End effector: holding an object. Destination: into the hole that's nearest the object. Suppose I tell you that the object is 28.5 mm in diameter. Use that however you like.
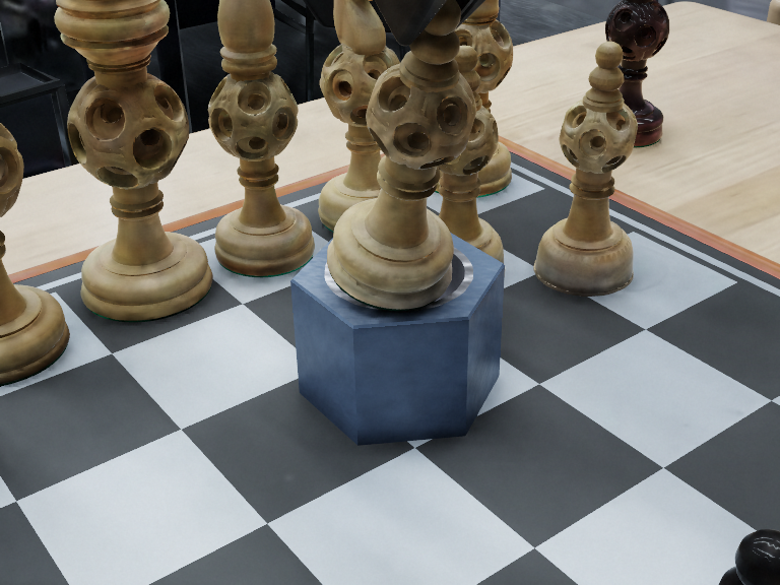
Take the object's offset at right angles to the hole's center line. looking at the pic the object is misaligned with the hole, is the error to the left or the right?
to the left
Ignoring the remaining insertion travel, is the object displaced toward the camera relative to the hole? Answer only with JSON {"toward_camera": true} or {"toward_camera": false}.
{"toward_camera": true}
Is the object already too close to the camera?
Yes
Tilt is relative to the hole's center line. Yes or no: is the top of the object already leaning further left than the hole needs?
no
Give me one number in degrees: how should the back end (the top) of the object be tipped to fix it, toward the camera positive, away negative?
-13.4°
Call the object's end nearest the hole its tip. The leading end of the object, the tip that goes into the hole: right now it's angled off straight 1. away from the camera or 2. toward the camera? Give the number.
1
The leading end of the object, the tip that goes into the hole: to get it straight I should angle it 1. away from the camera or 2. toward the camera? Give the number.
2
